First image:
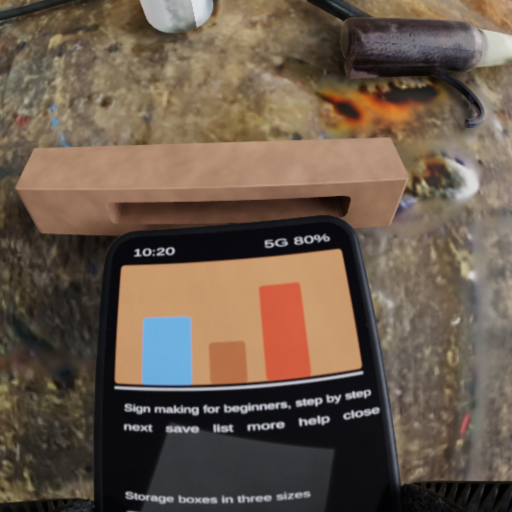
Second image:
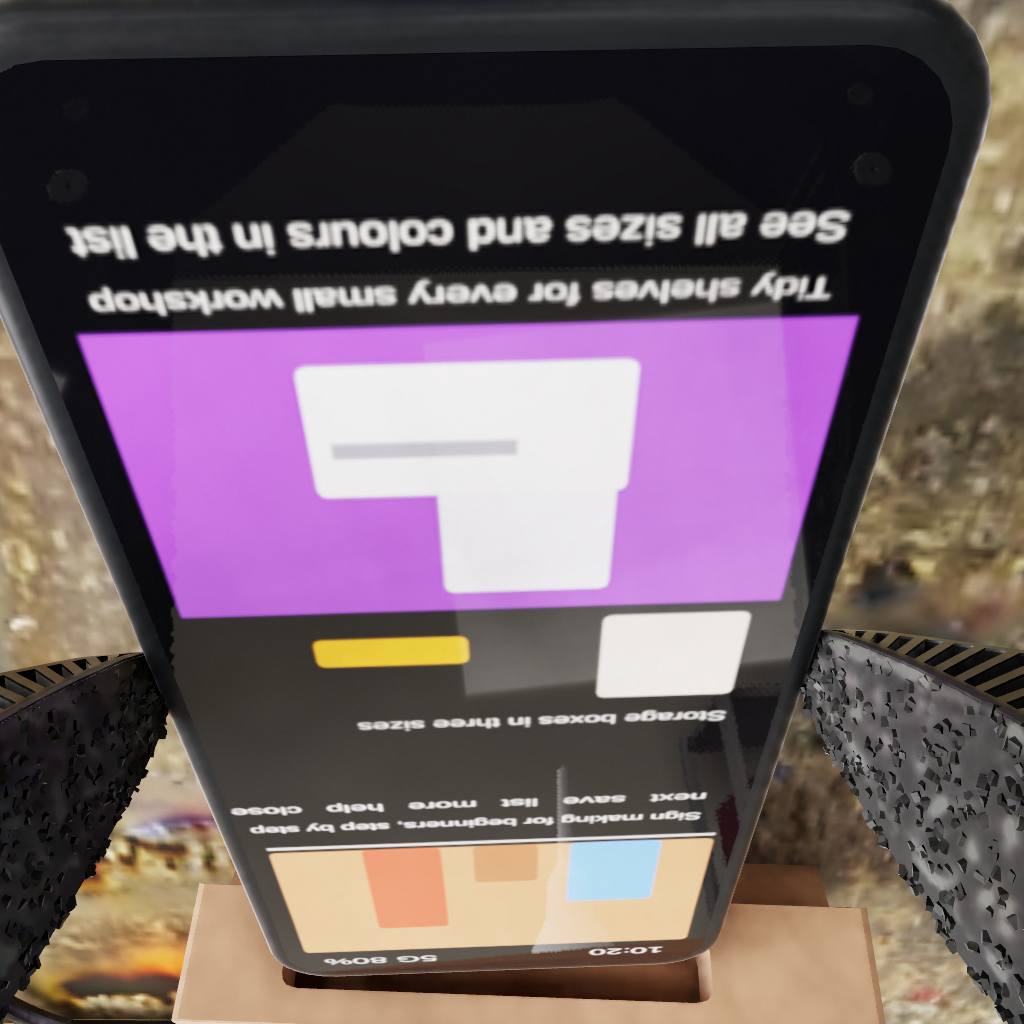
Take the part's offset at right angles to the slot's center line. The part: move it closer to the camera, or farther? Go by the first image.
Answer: Closer
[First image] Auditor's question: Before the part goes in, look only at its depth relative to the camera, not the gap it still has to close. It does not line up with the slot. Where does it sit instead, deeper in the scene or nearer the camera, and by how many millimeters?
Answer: Deeper in the scene, 2 mm
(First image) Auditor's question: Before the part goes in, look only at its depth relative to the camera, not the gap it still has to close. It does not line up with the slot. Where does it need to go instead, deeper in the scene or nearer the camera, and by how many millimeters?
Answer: Nearer the camera, 2 mm
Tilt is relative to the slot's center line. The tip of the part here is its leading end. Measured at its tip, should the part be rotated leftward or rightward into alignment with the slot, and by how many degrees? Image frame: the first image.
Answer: Rightward, 2°
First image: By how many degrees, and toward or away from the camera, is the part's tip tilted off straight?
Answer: 10 degrees, toward the camera.
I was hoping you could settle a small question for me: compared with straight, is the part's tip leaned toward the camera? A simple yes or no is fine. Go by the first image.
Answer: Yes
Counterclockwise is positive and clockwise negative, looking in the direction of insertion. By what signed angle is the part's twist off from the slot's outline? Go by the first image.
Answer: +4°
